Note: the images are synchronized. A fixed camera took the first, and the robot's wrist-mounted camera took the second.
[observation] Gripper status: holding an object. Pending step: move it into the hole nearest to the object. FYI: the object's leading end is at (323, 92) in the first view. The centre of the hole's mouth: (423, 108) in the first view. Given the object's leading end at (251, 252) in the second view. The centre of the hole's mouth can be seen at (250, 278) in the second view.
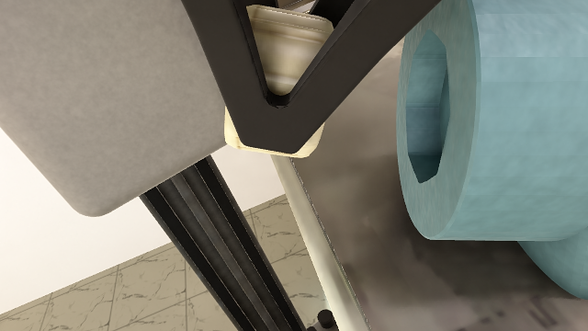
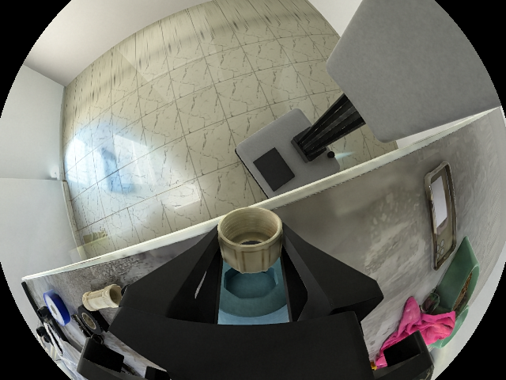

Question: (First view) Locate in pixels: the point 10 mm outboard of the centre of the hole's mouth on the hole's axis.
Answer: (388, 108)
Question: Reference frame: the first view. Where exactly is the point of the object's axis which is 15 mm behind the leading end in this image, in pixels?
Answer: (271, 83)
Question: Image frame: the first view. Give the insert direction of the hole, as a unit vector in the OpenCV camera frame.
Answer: [1.00, 0.00, -0.04]
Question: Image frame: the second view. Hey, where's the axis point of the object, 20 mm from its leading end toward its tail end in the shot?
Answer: (250, 230)
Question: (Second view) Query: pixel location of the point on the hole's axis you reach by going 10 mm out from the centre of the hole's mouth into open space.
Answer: (249, 268)
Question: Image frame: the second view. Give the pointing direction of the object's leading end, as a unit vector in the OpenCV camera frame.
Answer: [0.05, 0.88, 0.47]
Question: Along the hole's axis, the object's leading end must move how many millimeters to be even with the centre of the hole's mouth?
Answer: 28.3 mm
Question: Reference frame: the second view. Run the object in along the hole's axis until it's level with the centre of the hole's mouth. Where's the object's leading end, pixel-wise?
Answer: (253, 281)
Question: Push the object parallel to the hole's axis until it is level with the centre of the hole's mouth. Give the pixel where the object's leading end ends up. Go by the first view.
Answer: (424, 91)
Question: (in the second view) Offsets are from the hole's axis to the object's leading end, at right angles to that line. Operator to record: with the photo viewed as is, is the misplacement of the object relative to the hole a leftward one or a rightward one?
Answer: Rightward
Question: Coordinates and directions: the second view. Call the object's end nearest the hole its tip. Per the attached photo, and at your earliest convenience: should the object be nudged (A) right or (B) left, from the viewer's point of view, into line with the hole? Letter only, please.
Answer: B
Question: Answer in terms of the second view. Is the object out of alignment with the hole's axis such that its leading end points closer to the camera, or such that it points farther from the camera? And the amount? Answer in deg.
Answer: Farther, 11°
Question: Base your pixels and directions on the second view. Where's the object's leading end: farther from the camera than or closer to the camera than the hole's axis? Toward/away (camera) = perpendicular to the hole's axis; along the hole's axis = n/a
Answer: Closer
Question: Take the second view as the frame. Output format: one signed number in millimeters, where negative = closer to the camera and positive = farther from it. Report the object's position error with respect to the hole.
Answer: -4.2
